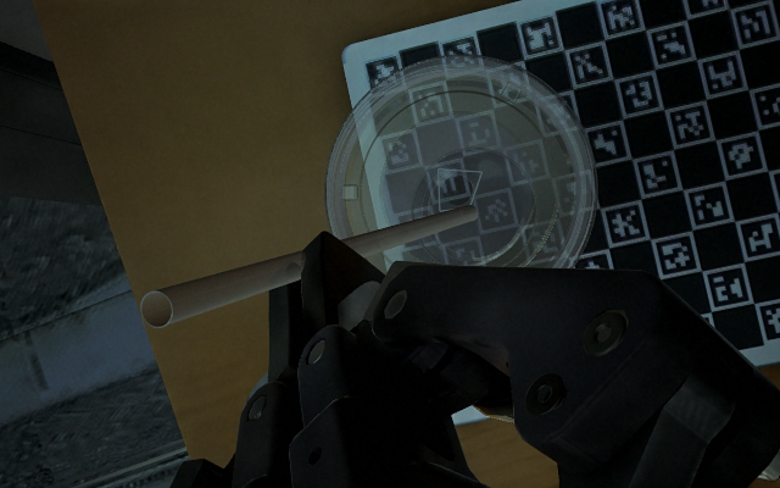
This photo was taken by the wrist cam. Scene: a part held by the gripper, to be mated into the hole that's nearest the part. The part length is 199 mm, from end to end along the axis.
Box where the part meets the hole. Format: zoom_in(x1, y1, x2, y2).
zoom_in(400, 130, 560, 290)
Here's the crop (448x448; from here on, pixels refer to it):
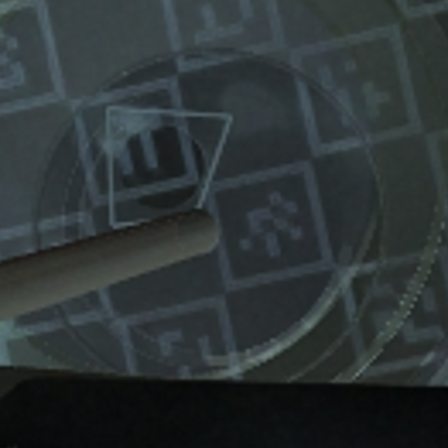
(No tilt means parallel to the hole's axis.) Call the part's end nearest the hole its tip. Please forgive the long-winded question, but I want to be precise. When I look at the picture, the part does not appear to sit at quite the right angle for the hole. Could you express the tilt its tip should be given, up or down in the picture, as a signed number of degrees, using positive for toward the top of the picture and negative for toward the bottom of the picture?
-6.4°
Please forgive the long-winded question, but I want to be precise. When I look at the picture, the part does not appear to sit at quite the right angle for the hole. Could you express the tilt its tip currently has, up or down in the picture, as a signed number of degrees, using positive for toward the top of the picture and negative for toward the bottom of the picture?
+6.4°
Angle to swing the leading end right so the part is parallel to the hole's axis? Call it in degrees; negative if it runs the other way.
-10.3
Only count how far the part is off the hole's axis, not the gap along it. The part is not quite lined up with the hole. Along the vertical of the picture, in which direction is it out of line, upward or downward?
Downward
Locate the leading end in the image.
x=197, y=231
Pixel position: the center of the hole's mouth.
x=161, y=155
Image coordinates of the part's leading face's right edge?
x=220, y=231
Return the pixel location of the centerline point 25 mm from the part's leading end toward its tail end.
x=145, y=247
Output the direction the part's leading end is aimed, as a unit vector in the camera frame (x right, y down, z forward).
[0.33, -0.11, 0.94]
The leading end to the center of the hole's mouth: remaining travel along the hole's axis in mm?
Can't tell exactly when looking along the axis: probably 0 to 14 mm. A side view would help.
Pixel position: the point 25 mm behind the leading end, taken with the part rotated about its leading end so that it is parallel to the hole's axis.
x=182, y=223
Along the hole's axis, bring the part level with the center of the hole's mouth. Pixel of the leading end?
x=201, y=233
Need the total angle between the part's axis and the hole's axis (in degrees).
12.2 degrees
